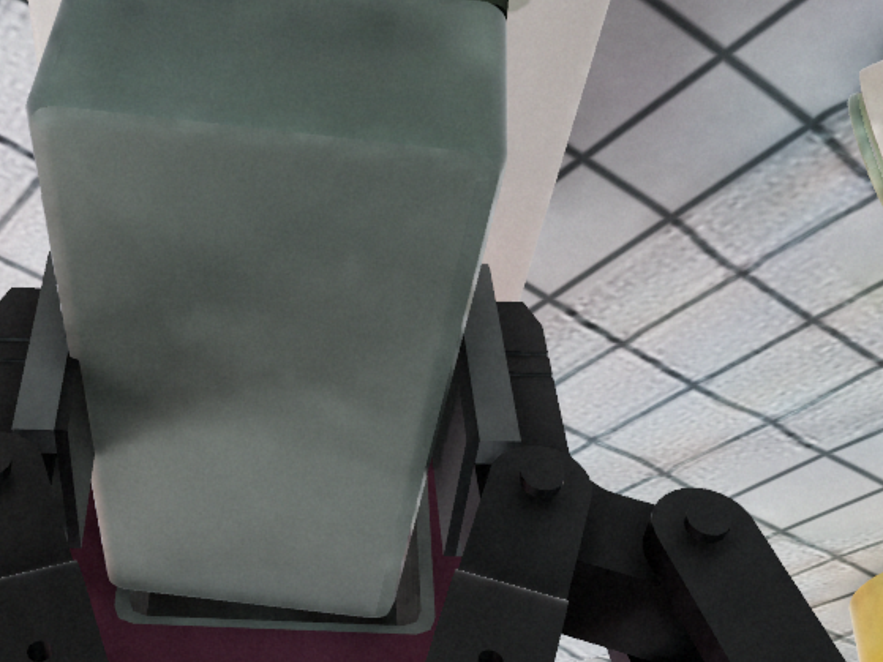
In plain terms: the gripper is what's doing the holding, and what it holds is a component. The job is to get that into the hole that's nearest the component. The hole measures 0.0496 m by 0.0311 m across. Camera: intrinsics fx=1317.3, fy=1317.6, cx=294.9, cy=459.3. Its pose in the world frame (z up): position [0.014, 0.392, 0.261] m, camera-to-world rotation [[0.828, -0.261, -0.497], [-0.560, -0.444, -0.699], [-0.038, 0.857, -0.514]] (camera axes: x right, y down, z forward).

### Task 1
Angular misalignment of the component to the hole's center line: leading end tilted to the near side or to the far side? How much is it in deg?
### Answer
0 degrees
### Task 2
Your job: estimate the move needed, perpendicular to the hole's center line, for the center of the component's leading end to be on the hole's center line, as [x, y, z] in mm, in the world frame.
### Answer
[2.7, -2.0, 1.2]
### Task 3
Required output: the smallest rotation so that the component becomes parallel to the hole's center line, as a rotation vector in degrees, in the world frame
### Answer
[0, 0, 0]
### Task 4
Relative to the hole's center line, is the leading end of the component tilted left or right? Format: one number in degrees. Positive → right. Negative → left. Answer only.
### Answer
0
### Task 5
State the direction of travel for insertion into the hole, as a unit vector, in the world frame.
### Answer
[-0.60, -0.80, 0.00]
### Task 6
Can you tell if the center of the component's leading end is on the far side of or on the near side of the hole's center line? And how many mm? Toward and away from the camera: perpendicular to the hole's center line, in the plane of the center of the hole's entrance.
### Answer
1.2 mm to the far side
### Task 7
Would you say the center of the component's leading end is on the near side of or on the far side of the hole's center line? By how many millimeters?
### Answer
1.2 mm to the far side
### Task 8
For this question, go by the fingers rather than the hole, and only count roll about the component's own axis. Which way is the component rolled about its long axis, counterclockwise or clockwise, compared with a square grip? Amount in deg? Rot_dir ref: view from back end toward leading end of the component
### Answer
6 degrees clockwise
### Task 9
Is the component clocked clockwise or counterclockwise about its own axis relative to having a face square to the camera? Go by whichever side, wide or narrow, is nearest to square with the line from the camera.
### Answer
Clockwise
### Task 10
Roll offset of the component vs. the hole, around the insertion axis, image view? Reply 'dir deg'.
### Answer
cw 5
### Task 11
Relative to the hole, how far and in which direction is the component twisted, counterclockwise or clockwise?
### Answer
It's twisted 5° clockwise.
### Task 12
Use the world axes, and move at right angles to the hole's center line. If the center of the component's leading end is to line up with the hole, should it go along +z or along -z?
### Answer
+z
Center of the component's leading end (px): (258, 530)
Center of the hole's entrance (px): (277, 538)
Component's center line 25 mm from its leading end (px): (261, 456)
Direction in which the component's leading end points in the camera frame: [-0.04, 0.52, 0.86]
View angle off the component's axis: 28 degrees
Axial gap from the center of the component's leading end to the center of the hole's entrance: 0.5 mm
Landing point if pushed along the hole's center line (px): (258, 531)
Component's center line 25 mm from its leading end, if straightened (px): (261, 456)
